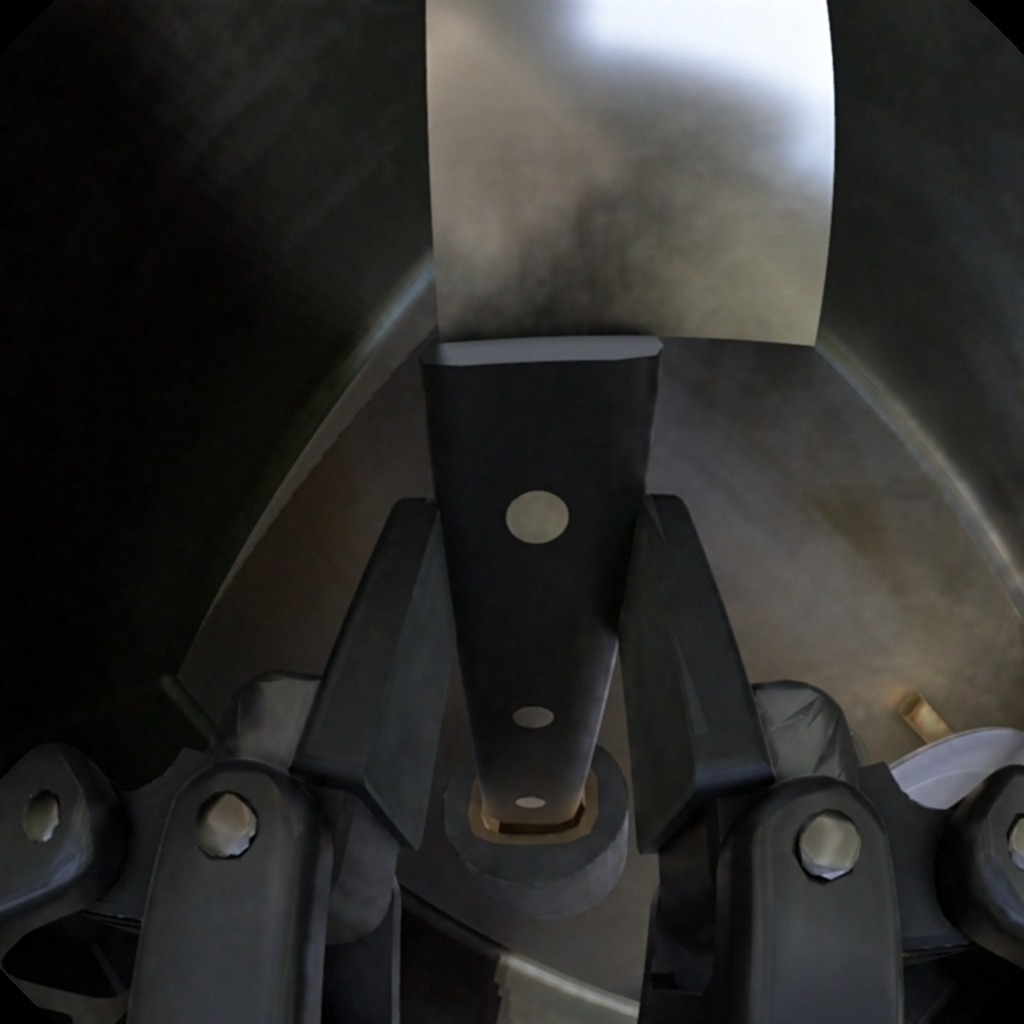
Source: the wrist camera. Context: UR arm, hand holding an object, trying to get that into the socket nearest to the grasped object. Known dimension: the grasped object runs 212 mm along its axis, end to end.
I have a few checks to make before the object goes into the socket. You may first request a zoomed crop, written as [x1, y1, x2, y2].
[310, 500, 670, 860]
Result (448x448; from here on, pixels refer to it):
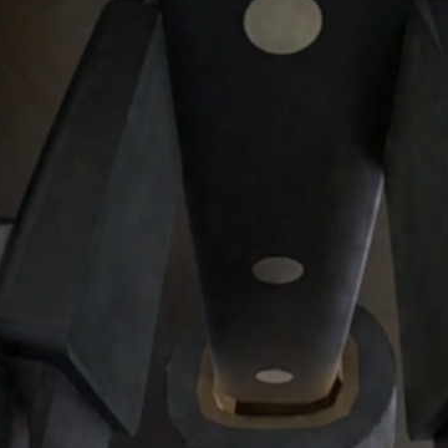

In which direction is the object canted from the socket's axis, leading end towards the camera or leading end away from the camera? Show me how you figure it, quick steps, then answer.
If it were straight, the object would be seen about 30° from end-on
It's seen about 23° from end-on
Its tail end leans 30 - 23 = 7° towards the camera, so its leading end points away from the camera
So: Away

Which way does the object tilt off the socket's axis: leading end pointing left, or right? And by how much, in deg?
7 degrees left

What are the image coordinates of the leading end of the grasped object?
(275, 362)

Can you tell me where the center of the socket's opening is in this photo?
(277, 372)

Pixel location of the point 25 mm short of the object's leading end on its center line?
(276, 314)

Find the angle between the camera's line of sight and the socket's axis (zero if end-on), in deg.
29

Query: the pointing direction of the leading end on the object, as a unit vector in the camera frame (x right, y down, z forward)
[0.03, 0.83, 0.55]

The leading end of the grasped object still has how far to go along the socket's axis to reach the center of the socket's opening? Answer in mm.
4.2 mm

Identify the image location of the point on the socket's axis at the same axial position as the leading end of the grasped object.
(274, 364)

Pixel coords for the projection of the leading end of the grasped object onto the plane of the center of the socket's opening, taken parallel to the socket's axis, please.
(278, 371)
